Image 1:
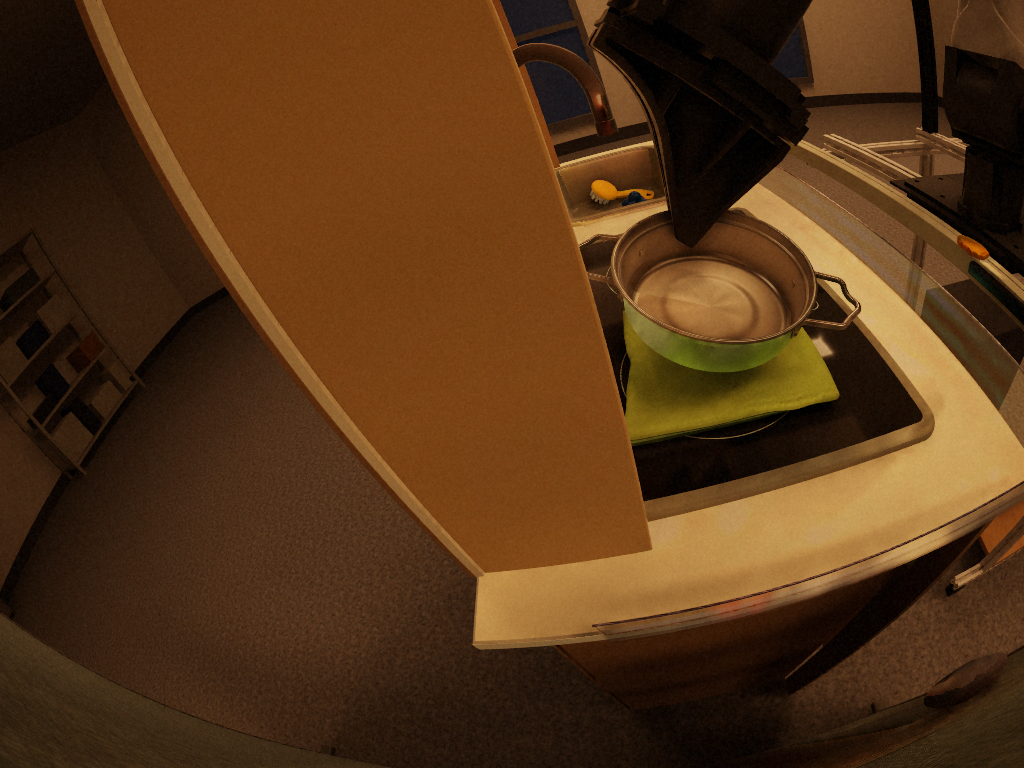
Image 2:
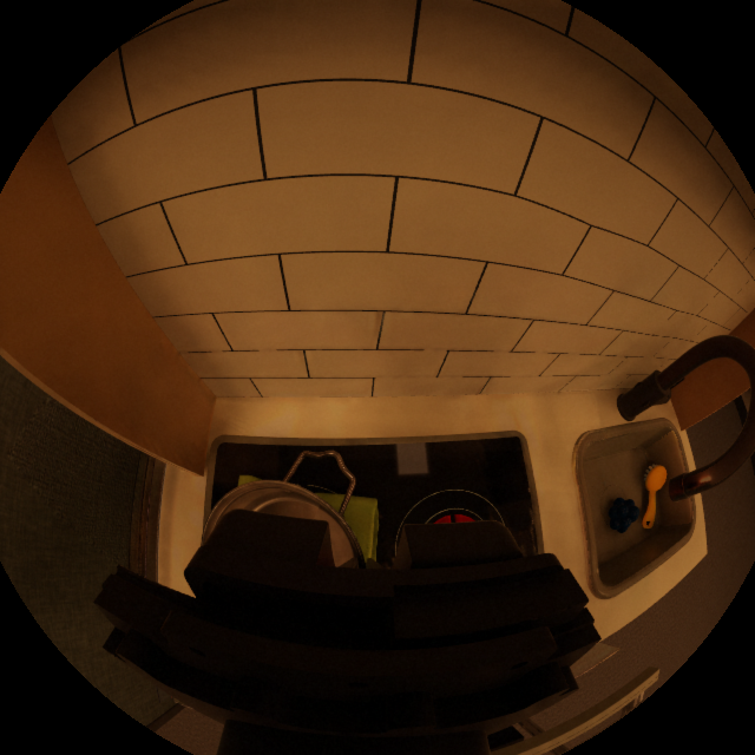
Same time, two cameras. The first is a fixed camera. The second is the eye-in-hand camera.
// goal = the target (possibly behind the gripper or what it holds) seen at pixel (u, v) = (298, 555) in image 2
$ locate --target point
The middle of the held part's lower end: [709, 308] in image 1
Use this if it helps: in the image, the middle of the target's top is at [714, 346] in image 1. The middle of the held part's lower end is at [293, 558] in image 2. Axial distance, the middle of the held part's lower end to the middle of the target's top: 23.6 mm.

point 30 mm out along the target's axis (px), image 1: [710, 299]
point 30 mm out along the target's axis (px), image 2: [289, 560]
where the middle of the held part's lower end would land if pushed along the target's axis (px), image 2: [300, 555]
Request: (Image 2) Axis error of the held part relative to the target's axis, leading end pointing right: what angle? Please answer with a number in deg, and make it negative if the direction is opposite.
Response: 11
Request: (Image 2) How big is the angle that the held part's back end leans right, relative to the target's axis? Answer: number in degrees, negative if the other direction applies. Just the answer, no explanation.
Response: -11
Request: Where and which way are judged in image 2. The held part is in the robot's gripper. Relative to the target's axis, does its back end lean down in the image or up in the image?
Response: down
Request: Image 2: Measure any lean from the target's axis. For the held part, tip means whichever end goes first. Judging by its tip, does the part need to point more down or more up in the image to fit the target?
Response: down
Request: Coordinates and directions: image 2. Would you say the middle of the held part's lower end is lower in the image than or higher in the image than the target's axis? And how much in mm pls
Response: 0 mm
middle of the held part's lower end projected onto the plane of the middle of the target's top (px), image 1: [712, 344]
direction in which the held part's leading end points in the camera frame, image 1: [0.21, 0.60, 0.77]
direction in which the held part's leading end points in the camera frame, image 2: [0.12, 0.37, 0.92]
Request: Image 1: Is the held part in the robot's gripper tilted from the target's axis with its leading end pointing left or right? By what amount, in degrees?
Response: left, 10°
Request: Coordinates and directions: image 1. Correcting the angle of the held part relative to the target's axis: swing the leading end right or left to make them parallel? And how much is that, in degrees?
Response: right, 10°
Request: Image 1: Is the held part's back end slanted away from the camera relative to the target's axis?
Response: no
